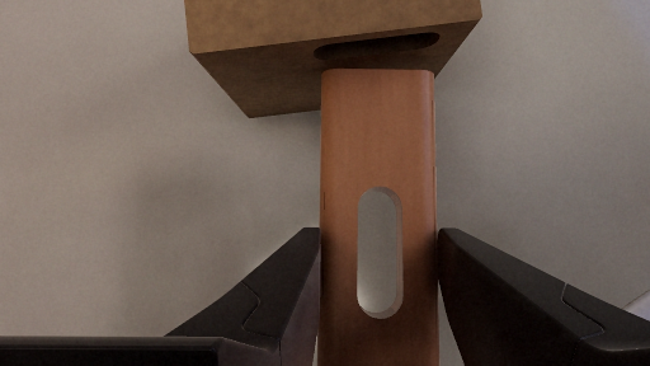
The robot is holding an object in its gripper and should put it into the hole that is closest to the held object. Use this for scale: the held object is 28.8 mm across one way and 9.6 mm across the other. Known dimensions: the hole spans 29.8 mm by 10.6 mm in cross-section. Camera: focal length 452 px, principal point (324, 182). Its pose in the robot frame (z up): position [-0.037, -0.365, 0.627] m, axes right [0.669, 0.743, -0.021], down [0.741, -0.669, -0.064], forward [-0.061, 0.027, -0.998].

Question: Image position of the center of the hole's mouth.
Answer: (376, 46)
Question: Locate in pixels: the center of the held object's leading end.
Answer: (377, 76)
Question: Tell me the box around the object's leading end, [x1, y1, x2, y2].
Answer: [321, 68, 434, 83]
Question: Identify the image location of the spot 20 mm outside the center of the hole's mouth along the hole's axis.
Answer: (386, 130)
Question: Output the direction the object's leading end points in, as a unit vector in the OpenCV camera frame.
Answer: [0.01, -0.99, 0.14]
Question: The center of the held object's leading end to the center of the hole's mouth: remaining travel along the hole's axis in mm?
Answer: 4.0 mm
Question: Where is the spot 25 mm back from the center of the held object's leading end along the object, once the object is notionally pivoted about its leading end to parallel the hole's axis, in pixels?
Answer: (389, 172)
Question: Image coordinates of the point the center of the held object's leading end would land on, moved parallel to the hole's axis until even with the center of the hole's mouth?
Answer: (375, 61)
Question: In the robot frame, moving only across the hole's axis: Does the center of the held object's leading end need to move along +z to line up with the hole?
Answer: yes
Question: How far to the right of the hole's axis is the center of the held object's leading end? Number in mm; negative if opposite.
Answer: -0.6
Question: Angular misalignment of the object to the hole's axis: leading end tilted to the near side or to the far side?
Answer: far side
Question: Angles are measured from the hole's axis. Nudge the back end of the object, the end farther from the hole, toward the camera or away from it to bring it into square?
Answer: Away from it
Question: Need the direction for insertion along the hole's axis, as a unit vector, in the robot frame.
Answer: [-0.82, 0.58, 0.00]
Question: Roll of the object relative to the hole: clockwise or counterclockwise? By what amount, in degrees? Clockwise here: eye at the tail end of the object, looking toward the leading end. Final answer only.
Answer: 1° clockwise
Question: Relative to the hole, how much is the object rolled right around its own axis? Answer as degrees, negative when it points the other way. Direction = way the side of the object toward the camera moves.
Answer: 1
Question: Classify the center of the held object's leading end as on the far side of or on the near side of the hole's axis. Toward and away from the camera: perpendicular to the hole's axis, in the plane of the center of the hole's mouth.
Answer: far side
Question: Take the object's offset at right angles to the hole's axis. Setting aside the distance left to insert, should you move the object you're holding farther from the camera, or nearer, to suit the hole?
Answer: Nearer
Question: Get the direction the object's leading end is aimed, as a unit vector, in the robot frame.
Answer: [-0.73, 0.68, -0.08]
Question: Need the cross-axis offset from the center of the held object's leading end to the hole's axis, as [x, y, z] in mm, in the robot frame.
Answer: [-0.5, -0.7, 10.4]
